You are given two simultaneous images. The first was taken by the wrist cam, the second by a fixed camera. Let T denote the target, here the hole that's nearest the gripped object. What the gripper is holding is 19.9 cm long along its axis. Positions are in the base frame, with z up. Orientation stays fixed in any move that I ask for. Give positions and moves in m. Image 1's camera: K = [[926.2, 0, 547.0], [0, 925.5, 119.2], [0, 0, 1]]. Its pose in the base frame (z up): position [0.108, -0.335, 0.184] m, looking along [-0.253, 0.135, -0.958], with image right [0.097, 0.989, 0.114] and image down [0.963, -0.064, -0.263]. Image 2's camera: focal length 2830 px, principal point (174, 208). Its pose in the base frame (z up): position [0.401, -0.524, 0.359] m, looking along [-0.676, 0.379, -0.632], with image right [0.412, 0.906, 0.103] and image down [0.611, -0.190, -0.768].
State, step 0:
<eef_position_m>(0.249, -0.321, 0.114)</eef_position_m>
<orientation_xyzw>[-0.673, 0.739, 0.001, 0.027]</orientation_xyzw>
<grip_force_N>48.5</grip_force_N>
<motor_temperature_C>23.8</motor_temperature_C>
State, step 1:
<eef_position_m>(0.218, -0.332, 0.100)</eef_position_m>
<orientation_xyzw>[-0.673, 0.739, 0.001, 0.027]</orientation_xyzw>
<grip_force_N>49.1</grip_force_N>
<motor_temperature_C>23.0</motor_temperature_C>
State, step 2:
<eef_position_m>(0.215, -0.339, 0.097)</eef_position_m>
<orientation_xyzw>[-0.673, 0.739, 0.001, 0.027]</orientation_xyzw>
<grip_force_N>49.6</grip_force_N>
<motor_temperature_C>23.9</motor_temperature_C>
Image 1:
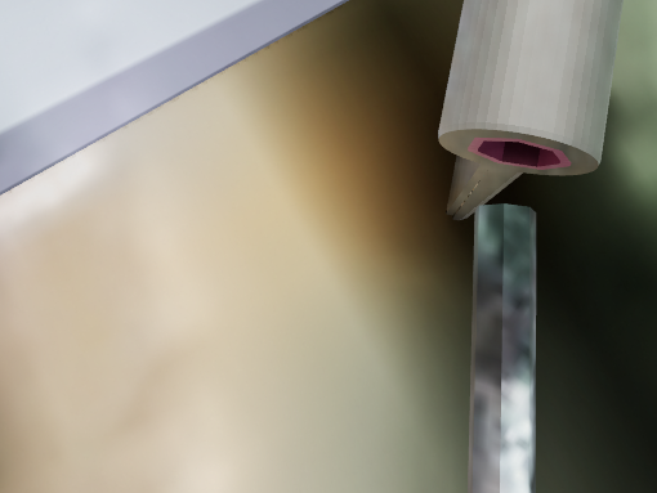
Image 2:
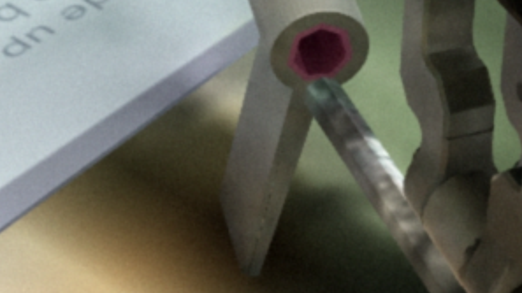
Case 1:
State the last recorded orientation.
[-0.673, 0.739, 0.001, 0.027]
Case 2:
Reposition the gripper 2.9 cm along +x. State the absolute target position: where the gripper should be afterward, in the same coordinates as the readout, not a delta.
(0.244, -0.339, 0.097)
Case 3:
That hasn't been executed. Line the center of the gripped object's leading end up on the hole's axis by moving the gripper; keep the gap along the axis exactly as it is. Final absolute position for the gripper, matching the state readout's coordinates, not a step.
(0.215, -0.339, 0.101)
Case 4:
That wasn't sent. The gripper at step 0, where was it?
(0.249, -0.321, 0.114)
